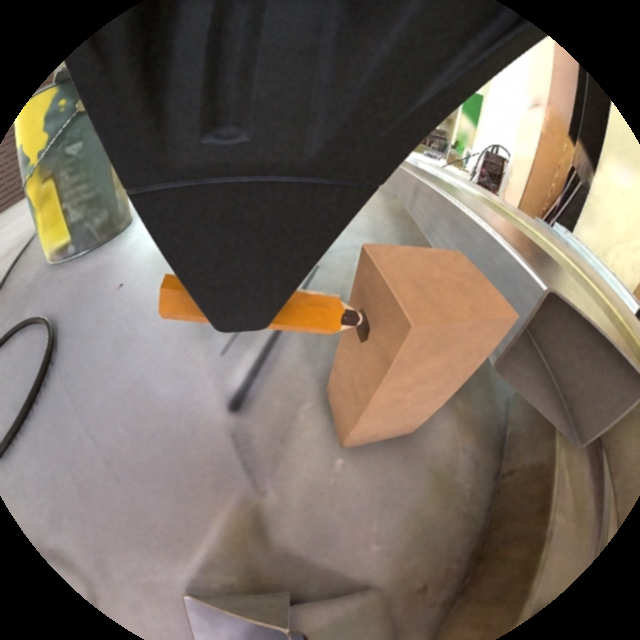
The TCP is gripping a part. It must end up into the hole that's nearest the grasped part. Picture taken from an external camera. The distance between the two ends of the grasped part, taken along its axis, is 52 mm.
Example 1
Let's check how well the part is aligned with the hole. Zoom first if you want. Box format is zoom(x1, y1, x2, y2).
zoom(260, 220, 450, 410)
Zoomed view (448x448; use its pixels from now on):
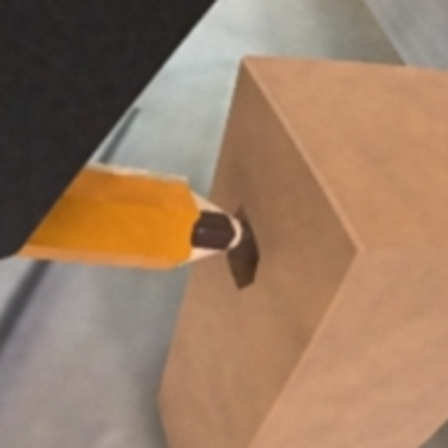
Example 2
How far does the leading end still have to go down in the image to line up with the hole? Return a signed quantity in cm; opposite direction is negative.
+0.17
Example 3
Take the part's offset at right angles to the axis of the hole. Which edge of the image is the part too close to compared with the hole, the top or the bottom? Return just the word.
top
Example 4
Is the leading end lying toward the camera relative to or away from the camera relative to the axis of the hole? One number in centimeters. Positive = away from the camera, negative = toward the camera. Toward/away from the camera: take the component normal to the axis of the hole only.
-0.90
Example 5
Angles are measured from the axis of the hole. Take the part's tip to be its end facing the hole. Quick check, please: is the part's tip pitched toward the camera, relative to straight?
No
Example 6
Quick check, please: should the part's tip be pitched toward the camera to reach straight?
Yes
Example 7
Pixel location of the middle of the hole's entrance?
(241, 249)
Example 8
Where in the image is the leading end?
(251, 235)
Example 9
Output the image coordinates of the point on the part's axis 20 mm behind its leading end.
(91, 216)
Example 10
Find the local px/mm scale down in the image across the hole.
7.5
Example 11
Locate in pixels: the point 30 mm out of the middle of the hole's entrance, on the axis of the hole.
(11, 265)
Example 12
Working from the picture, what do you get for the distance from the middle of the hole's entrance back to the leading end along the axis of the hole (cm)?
0.21 cm
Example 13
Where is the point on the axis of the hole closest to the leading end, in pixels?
(226, 250)
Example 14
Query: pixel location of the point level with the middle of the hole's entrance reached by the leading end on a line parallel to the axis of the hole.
(267, 234)
